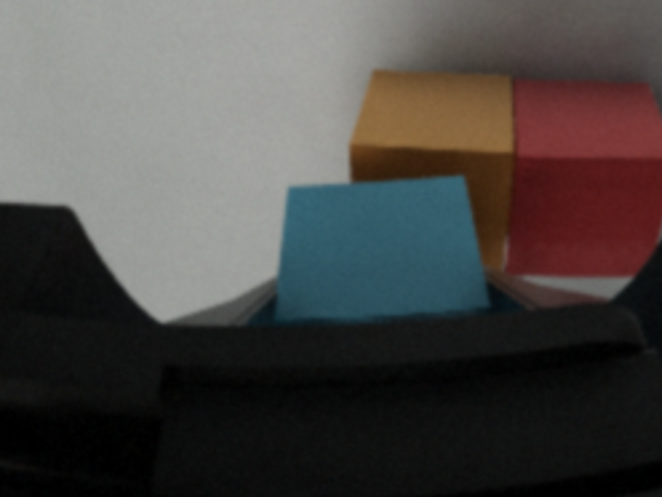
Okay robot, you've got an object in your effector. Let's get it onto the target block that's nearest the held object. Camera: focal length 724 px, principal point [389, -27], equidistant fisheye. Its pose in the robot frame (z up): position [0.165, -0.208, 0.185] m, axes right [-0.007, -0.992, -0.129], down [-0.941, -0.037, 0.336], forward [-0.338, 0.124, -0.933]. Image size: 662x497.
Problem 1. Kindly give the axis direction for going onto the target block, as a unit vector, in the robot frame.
[0.00, 0.00, -1.00]

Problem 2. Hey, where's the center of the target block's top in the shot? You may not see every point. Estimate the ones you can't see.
[429, 213]

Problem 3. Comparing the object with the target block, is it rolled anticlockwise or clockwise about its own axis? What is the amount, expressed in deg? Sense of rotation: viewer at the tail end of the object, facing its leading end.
anticlockwise, 2°

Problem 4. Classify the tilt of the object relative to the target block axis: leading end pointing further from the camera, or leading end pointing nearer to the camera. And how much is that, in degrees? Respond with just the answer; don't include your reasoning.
nearer, 2°

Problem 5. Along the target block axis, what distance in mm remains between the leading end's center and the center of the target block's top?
13.1 mm

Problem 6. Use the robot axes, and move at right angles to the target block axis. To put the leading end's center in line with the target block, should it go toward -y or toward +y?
-y

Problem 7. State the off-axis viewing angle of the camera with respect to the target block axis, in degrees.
39°

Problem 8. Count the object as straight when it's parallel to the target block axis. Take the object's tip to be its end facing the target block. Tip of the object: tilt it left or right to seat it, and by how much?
Right by 10°

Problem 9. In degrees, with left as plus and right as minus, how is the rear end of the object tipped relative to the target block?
-10°

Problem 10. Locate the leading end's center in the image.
[381, 244]

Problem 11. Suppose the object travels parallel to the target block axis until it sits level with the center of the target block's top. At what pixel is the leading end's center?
[388, 211]

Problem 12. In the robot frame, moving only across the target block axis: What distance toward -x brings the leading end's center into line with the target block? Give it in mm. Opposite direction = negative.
-0.2

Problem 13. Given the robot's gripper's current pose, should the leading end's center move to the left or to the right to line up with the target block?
right

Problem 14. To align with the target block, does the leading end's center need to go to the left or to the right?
right

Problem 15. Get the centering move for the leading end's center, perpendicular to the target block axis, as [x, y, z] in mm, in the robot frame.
[0.2, -10.5, 0.0]

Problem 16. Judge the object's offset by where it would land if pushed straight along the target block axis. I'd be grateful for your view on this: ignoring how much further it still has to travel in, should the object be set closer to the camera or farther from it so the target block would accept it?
closer

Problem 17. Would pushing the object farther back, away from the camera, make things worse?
Yes

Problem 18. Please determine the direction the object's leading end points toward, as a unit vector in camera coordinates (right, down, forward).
[-0.04, -0.39, 0.92]
